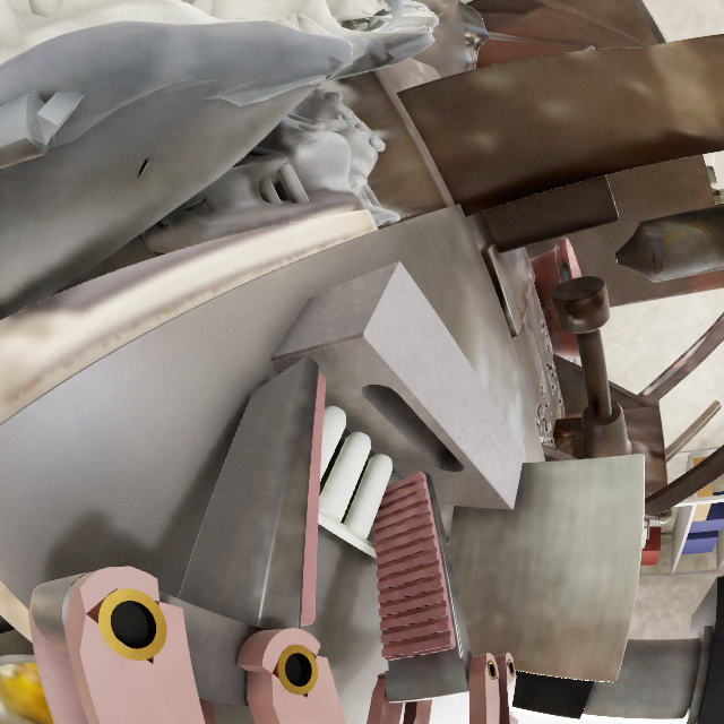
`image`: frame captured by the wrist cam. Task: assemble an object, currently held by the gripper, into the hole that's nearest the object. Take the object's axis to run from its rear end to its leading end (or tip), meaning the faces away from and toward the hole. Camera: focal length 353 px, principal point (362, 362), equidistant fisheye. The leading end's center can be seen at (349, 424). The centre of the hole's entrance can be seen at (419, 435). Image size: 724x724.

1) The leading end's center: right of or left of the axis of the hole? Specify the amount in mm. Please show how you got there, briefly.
Leading end at (349, 424), hole at (419, 435)
Gap along the axis ≈ 2.4 mm
Pushed straight in, it lands at (352, 418)
Its miss has a component of 68.7 px left
Scale that way ≈ 3.3 px/mm
Offset = 68.7 / 3.3 = 20.8 mm
So: left, 20.8 mm
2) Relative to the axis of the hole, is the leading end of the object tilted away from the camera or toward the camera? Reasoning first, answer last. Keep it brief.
If it were straight, the object would be seen about 67° from end-on
It's seen about 62° from end-on
Its rear end leans 67 - 62 = 5° toward the camera, so its leading end points away from the camera
So: away
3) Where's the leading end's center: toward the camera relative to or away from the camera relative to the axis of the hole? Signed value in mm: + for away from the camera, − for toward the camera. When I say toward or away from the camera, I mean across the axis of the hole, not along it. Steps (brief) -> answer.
Leading end at (349, 424), hole at (419, 435)
Gap along the axis ≈ 2.4 mm
Pushed straight in, it lands at (352, 418)
Its miss has a component of 8.2 px away from the camera
Scale that way ≈ 1.37 px/mm
Offset = 8.2 / 1.37 = 6.0 mm
So: +6.0
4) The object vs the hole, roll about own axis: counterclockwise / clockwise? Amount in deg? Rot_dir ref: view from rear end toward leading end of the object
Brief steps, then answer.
Across its leading end, its midline runs from (300, 375) to (388, 463)
Matched to the hole, that would run from (300, 375) to (388, 463)
So it's rolled about 0°
So: 0°
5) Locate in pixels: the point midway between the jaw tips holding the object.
(352, 441)
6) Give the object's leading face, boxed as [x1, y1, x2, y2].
[292, 372, 397, 464]
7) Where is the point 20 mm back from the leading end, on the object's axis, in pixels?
(323, 480)
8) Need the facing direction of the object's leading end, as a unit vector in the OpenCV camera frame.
[0.34, -0.70, 0.62]
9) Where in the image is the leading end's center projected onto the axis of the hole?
(416, 442)
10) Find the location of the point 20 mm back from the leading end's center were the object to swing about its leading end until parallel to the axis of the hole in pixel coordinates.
(323, 482)
